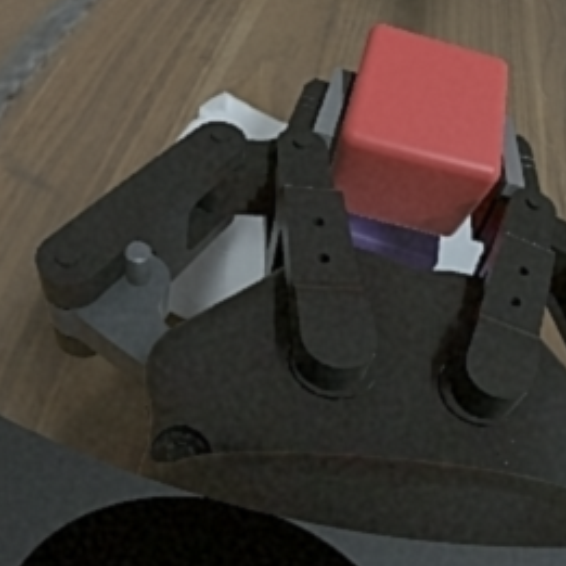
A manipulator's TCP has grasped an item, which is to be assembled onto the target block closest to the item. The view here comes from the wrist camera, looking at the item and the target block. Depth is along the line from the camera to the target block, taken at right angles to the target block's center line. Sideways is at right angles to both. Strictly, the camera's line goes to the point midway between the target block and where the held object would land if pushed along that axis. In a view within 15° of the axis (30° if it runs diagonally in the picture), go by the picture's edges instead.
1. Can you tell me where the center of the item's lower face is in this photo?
(398, 168)
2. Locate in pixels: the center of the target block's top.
(389, 196)
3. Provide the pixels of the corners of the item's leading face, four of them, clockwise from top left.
(350, 101), (465, 133), (451, 240), (321, 207)
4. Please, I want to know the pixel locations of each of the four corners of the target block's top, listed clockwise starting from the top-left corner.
(344, 133), (446, 171), (439, 263), (322, 224)
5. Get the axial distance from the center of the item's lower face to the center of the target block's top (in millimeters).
15 mm
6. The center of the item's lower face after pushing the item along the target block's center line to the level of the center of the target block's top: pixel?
(381, 192)
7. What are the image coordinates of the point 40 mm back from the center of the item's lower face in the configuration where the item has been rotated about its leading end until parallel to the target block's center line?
(456, 85)
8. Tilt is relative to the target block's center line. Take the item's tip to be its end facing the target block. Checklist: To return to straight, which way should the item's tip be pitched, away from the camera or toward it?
The tip should be pitched 13° toward the camera.
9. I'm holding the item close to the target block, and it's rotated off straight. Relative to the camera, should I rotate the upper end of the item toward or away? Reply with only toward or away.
away
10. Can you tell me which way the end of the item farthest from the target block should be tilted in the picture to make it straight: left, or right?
Right
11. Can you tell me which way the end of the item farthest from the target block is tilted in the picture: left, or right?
Left
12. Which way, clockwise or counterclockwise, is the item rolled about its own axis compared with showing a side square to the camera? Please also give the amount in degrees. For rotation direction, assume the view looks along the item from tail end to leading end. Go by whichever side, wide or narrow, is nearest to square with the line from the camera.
counterclockwise, 12°
